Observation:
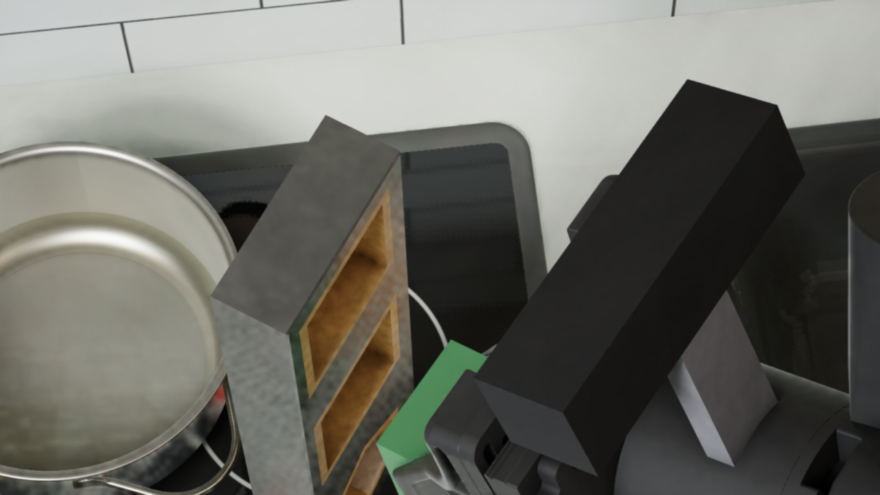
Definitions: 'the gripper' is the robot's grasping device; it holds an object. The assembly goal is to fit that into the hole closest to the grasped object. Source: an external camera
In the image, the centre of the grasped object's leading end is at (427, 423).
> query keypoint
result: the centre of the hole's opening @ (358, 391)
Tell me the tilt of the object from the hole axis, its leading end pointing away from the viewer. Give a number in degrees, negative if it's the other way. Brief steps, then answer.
If it were straight, the object would be seen about 79° from end-on
It's seen about 65° from end-on
Its rear end leans 79 - 65 = 14° toward the viewer, so its leading end points away from the viewer
Answer: 14
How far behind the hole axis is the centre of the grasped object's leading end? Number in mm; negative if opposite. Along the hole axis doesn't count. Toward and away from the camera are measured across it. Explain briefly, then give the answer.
Leading end at (427, 423), hole at (358, 391)
Gap along the axis ≈ 22.9 mm
Pushed straight in, it lands at (357, 388)
Its miss has a component of 2.6 px toward the viewer
Scale that way ≈ 0.76 px/mm
Offset = 2.6 / 0.76 = 3.4 mm
Answer: -3.4
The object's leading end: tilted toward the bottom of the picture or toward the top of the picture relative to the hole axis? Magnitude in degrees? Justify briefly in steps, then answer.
Leading end at (427, 423)
10 mm back along its center line: (455, 438)
If it were straight, that would be at (457, 439)
The difference has a component of 0.3 px toward the top of the picture
At about 3.53 px/mm, that's 0.3 / 3.53 = 0.1 mm
Its rear end leans asin(0.1 / 10) = 1° that way, so its leading end points toward the bottom of the picture
Answer: Down, 1°
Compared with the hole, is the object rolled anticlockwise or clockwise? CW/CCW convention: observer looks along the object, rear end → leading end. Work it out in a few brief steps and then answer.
Across its leading end, its midline runs from (390, 475) to (463, 372)
Matched to the hole, that would run from (390, 476) to (463, 371)
So it's rolled about 2° clockwise
Answer: Clockwise
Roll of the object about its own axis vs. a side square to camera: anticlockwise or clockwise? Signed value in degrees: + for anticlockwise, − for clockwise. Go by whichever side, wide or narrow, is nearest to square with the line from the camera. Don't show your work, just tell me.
-21
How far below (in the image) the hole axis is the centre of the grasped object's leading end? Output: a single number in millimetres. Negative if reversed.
-0.5
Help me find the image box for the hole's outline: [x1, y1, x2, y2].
[320, 308, 394, 471]
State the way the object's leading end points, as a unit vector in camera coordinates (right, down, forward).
[-0.81, -0.37, 0.45]
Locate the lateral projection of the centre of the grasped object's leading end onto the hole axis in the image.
(428, 426)
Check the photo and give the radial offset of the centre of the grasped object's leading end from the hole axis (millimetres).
3.5 mm
